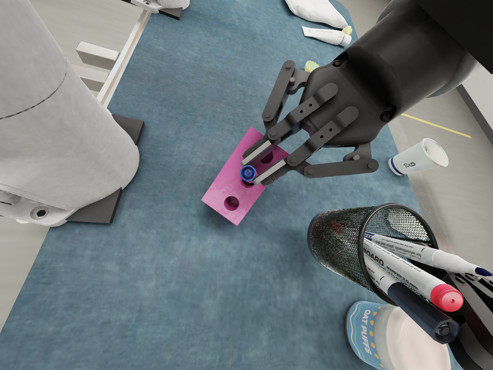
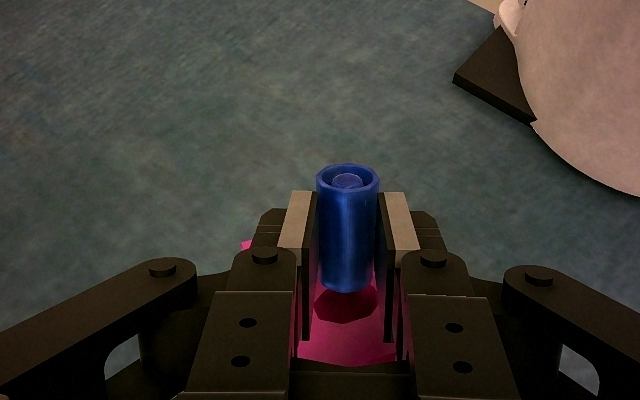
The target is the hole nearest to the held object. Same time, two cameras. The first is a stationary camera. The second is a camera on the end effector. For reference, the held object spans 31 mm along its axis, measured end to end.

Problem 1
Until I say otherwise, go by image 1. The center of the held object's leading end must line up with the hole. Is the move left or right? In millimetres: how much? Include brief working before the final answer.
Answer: Leading end at (251,176), hole at (248,180)
Gap along the axis ≈ 13.2 mm
Pushed straight in, it lands at (251,175)
Its miss has a component of 3.5 px right
Scale that way ≈ 0.79 px/mm
Offset = 3.5 / 0.79 = 4.4 mm
=> Left, 4.4 mm
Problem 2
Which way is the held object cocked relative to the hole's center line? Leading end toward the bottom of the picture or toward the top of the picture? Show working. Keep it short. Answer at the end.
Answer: Leading end at (251,176)
30 mm back along its center line: (247,173)
If it were straight, that would be at (249,178)
The difference has a component of 5.7 px toward the top of the picture
At about 1.0 px/mm, that's 5.7 / 1.0 = 5.7 mm
Its tail end leans asin(5.7 / 30) = 11° that way, so its leading end points toward the bottom of the picture
=> Down
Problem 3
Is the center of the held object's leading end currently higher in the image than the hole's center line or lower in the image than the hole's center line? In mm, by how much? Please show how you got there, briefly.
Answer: Leading end at (251,176), hole at (248,180)
Gap along the axis ≈ 13.2 mm
Pushed straight in, it lands at (251,175)
Its miss has a component of 4.3 px toward the top of the picture
Scale that way ≈ 0.79 px/mm
Offset = 4.3 / 0.79 = 5.4 mm
=> Higher, 5.4 mm
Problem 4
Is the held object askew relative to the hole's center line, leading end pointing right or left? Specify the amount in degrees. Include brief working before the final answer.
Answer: Leading end at (251,176)
30 mm back along its center line: (247,173)
If it were straight, that would be at (249,178)
The difference has a component of 1.8 px left
At about 1.0 px/mm, that's 1.8 / 1.0 = 1.8 mm
Its tail end leans asin(1.8 / 30) = 3° that way, so its leading end points right
=> Right, 3°
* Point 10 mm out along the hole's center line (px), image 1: (247,180)
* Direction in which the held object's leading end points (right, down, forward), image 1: [0.14, 0.07, 0.99]
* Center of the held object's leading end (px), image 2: (345,276)
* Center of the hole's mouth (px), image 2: (346,302)
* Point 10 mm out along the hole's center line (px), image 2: (341,273)
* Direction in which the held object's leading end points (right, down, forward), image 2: [0.00, 0.87, 0.48]
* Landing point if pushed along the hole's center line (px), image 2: (352,315)
